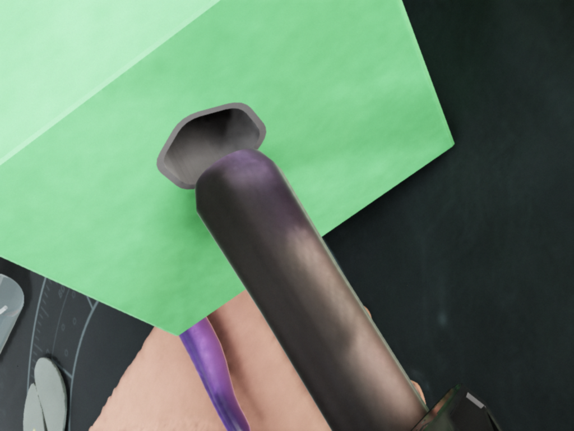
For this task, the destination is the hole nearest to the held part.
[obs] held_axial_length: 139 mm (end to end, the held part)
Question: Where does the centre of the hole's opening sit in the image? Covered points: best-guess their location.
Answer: (212, 148)
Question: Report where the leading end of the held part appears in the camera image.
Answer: (226, 169)
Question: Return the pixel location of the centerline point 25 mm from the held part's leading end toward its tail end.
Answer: (287, 268)
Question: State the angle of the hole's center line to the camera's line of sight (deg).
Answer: 51
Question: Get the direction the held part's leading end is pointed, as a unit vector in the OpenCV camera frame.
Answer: [-0.50, -0.78, 0.38]
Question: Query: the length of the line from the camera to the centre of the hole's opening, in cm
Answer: 14.3 cm
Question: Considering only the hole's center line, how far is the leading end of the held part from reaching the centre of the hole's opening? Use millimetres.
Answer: 5 mm
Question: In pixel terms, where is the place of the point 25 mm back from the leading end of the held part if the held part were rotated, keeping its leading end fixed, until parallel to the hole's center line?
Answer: (279, 263)
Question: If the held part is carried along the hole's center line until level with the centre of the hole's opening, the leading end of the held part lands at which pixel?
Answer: (217, 153)
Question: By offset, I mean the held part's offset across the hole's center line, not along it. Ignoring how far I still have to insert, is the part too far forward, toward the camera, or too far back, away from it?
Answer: It's too far back.
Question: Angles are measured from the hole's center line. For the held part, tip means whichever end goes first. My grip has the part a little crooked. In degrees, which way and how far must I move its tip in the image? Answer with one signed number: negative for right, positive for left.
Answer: -2°
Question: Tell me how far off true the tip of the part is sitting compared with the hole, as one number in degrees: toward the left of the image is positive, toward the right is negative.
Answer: 2°
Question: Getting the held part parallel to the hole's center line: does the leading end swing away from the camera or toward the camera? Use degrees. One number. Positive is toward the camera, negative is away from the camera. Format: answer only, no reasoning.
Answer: -9
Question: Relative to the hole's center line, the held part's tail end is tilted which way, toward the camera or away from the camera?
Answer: away
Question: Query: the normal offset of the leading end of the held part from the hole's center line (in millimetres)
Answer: 2
